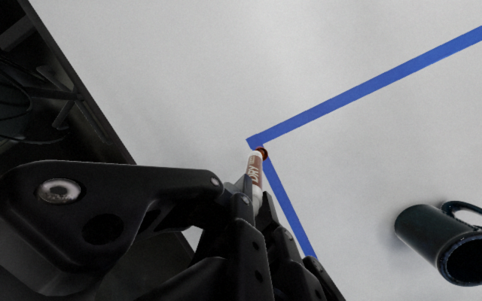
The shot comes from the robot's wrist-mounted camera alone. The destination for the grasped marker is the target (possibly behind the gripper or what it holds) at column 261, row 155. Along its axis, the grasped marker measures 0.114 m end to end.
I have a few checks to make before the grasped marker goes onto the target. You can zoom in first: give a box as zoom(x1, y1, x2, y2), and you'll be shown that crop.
zoom(220, 110, 320, 210)
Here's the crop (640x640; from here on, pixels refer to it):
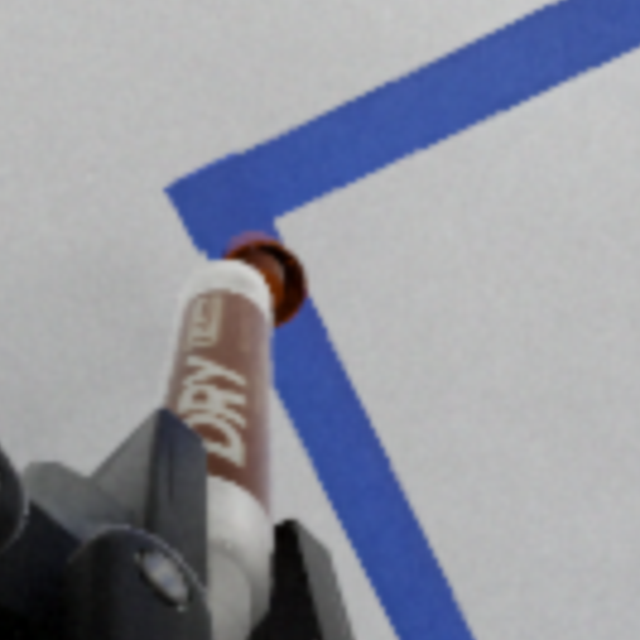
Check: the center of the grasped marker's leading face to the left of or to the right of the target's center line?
Left
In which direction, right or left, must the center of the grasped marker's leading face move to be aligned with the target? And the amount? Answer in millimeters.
Right, 7.7 mm
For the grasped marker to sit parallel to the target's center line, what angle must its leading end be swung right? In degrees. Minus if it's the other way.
-4
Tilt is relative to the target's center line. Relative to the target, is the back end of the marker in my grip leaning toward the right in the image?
No
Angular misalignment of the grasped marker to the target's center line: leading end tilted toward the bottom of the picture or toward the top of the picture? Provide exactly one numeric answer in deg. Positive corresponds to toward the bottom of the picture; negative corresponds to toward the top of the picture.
-6
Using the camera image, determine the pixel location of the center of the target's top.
[262, 292]
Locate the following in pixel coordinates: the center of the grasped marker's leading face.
[225, 301]
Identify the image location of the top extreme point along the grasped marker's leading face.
[226, 258]
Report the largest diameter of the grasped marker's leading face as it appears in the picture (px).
91 px
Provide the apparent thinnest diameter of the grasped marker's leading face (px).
84 px
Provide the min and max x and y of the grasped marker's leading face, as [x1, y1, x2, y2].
[180, 258, 271, 343]
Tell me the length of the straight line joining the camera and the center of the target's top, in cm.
20.5 cm
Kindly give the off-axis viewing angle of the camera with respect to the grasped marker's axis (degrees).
21°
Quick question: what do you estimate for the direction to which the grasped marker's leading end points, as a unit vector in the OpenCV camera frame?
[0.12, -0.31, 0.94]
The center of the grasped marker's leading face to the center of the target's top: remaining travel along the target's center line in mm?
Hard to tell at this size: roughly 0 to 12 mm. A closer look would help.
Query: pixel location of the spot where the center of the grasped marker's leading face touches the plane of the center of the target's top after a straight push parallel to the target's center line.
[224, 293]
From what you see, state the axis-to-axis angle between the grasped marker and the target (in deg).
7°
